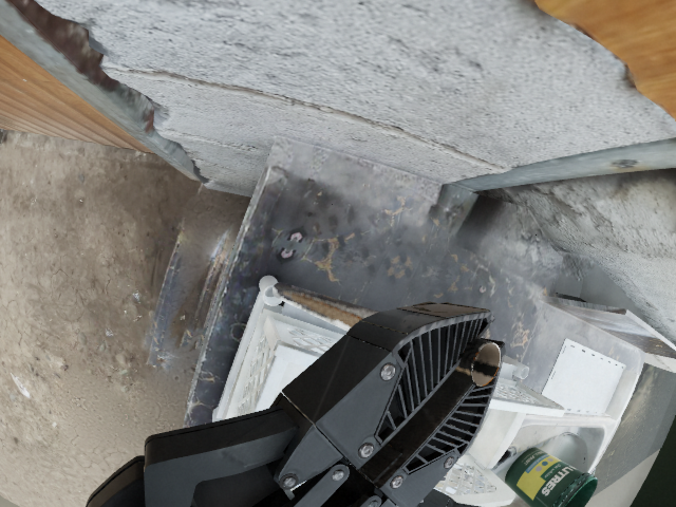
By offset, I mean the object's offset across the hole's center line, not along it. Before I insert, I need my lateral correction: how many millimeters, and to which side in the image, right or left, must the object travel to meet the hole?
7 mm, left
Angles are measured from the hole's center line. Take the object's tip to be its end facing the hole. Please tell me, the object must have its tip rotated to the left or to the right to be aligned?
To the right.
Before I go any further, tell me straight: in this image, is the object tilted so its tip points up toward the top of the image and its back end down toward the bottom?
No
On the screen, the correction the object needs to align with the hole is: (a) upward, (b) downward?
(b) downward
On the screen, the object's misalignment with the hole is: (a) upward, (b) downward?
(a) upward
